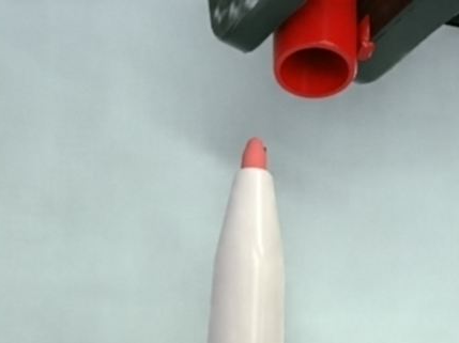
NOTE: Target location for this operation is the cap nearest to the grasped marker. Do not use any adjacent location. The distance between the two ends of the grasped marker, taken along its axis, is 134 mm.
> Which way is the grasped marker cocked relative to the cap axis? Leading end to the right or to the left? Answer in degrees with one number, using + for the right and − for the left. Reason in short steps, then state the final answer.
Leading end at (255, 138)
20 mm back along its center line: (246, 309)
If it were straight, that would be at (251, 291)
The difference has a component of 6.0 px to the left
At about 9.13 px/mm, that's 6.0 / 9.13 = 0.7 mm
Its back end leans asin(0.7 / 20) = 2° that way, so its leading end points to the right
So: +2

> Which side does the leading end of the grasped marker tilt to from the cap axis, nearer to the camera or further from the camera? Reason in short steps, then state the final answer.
If it were straight, the grasped marker would be seen about 53° from end-on
It's seen about 69° from end-on
Its back end leans 69 - 53 = 16° further from the camera, so its leading end points nearer to the camera
So: nearer

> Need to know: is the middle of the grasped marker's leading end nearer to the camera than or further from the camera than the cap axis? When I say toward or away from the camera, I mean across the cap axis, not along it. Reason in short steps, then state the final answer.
Leading end at (255, 138), cap at (314, 71)
Gap along the axis ≈ 15.3 mm
Pushed straight in, it lands at (258, 33)
Its miss has a component of 37.5 px nearer to the camera
Scale that way ≈ 5.69 px/mm
Offset = 37.5 / 5.69 = 6.6 mm
So: nearer

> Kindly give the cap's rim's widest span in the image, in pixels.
70

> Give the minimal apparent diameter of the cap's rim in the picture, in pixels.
48

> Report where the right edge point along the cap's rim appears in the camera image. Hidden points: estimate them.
(349, 72)

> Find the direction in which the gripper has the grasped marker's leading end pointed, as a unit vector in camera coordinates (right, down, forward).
[0.05, -0.99, 0.12]
